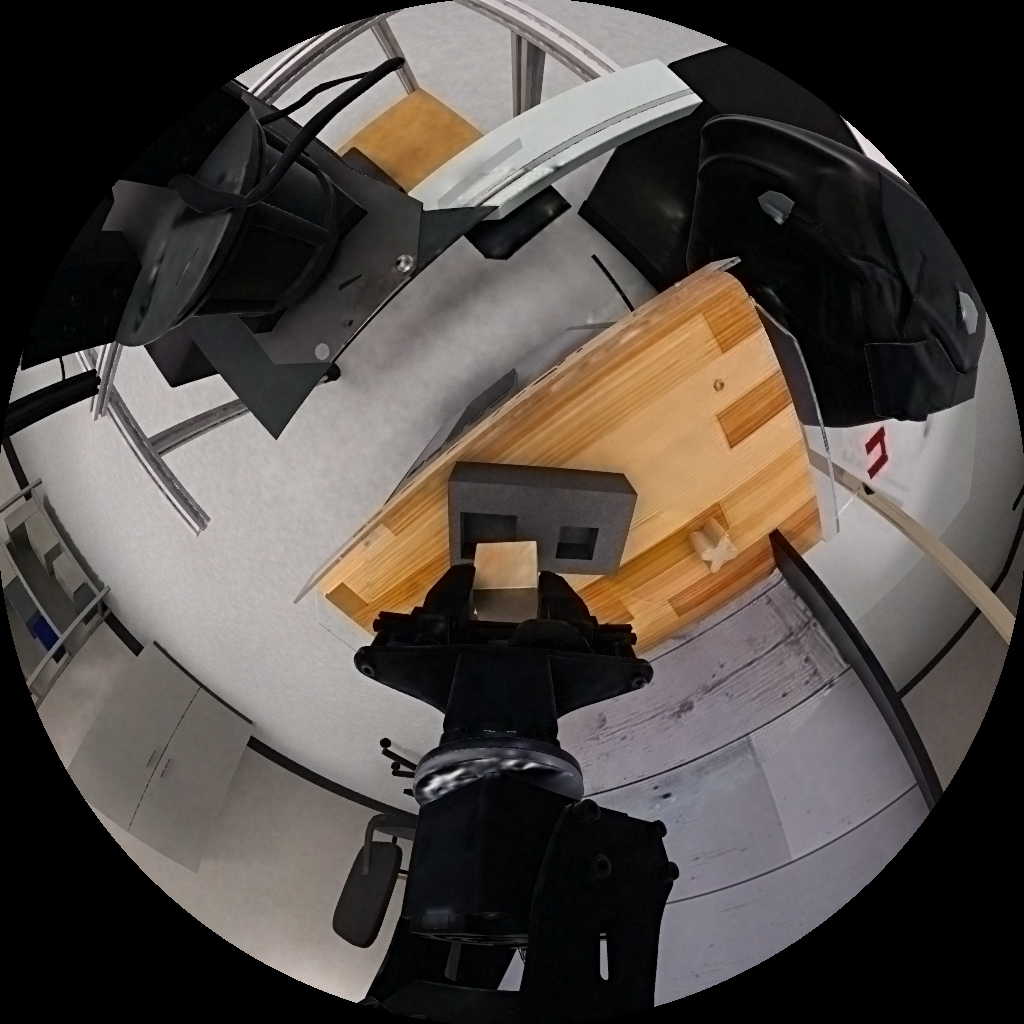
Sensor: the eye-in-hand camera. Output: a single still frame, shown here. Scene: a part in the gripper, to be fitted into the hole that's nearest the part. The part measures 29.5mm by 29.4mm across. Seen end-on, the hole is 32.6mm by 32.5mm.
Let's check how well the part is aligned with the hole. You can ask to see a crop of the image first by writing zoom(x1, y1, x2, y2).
zoom(430, 470, 590, 630)
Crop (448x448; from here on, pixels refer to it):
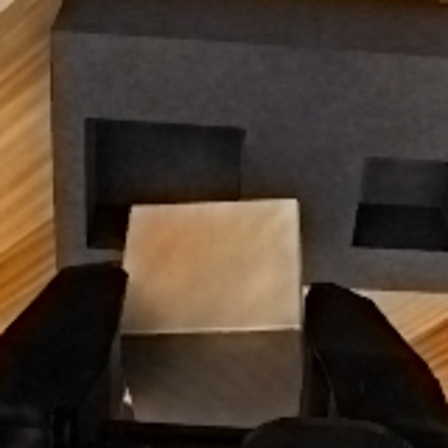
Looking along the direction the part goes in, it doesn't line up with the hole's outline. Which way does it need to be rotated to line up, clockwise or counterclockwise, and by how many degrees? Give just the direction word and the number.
clockwise 9
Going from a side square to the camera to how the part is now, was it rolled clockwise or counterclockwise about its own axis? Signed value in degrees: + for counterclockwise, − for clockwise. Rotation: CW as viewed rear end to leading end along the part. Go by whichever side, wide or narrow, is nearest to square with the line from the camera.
8
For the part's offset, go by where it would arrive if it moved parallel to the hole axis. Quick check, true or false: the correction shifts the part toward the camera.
False
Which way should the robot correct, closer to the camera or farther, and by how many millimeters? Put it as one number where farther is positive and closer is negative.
+3.4 mm
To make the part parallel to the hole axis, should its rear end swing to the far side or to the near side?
Near side
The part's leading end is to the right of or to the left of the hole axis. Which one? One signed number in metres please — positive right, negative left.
0.0127
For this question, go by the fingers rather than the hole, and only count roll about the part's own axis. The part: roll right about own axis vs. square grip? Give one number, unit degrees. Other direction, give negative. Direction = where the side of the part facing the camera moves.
-8
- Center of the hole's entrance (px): (162, 190)
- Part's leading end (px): (221, 258)
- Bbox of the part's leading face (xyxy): [130, 196, 304, 313]
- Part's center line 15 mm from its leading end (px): (218, 320)
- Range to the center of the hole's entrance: 20.7 cm
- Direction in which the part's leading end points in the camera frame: [0.03, -0.62, 0.79]
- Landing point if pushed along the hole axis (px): (224, 182)
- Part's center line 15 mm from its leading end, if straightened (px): (219, 310)
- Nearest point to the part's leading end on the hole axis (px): (152, 267)
